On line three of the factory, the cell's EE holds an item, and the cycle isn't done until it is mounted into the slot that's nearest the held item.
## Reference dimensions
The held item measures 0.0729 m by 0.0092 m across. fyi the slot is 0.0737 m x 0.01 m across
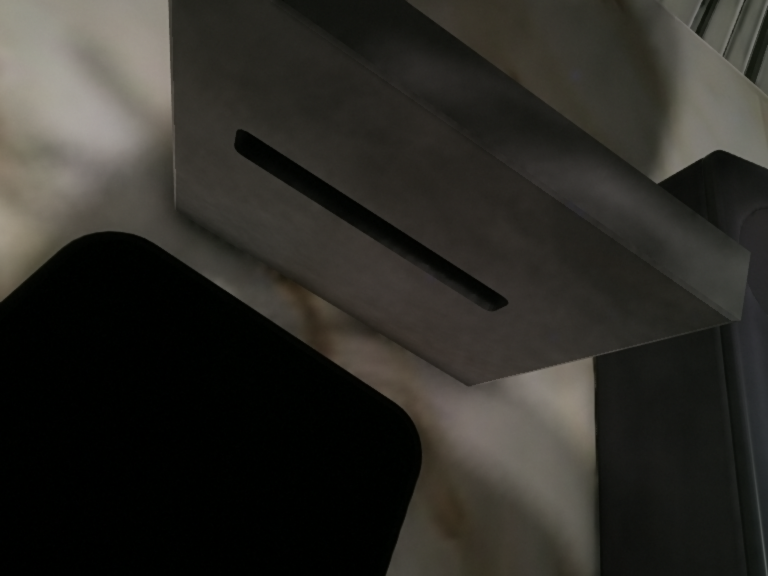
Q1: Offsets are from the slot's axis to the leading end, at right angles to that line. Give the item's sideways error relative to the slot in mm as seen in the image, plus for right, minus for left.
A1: -6.6 mm
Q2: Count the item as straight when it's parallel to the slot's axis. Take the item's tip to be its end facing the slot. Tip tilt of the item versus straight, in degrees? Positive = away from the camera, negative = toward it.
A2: +13°
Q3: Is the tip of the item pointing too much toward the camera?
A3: No
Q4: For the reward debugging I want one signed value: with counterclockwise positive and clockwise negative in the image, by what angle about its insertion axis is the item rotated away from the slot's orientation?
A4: -4°
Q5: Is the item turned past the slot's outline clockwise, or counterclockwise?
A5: clockwise
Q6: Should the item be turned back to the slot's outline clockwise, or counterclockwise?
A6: counterclockwise
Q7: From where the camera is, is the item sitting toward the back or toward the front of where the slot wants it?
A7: front
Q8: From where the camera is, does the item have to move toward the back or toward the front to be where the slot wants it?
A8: back
